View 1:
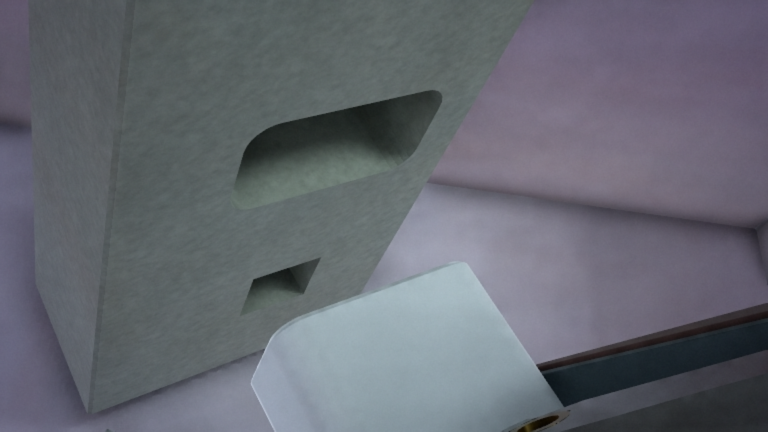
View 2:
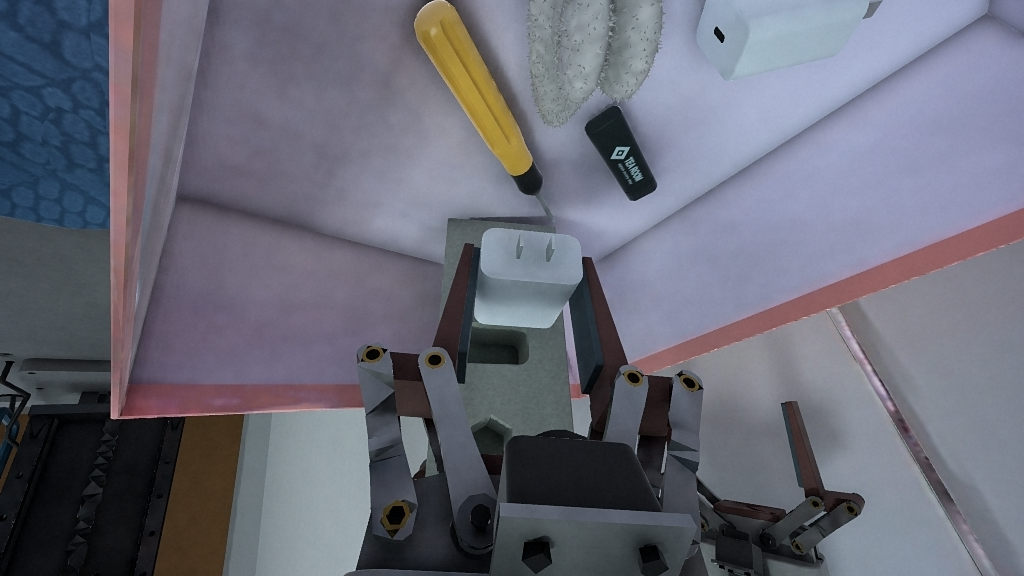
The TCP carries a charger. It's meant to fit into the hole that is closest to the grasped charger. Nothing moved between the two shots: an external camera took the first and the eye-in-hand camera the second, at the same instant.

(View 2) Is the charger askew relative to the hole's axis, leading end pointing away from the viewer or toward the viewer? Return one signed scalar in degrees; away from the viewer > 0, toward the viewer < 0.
1
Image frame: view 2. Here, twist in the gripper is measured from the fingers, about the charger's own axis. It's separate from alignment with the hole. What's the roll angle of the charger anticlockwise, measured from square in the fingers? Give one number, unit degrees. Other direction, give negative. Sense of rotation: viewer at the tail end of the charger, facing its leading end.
2
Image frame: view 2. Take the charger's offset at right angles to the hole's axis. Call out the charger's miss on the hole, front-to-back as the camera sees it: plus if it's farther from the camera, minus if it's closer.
+12 mm
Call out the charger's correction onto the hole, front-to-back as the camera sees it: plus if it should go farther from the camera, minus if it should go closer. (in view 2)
-12 mm
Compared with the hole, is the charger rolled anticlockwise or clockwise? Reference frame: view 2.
Clockwise
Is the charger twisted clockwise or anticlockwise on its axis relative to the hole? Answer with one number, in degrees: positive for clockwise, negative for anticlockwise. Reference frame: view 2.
2
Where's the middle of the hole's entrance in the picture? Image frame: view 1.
(339, 150)
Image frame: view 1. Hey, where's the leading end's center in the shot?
(360, 319)
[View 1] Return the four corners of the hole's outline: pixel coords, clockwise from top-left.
(250, 130), (451, 85), (407, 165), (225, 215)
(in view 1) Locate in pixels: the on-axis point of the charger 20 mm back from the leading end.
(415, 413)
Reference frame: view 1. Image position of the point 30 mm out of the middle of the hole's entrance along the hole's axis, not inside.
(416, 275)
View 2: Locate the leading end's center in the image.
(514, 305)
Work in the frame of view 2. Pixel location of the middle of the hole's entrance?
(492, 342)
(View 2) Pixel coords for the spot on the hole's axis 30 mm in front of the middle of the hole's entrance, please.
(498, 322)
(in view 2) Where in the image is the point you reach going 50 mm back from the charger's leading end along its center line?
(532, 255)
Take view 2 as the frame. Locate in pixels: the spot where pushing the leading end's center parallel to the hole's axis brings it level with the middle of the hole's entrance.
(507, 327)
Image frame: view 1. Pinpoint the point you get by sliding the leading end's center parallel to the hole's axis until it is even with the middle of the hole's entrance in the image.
(287, 191)
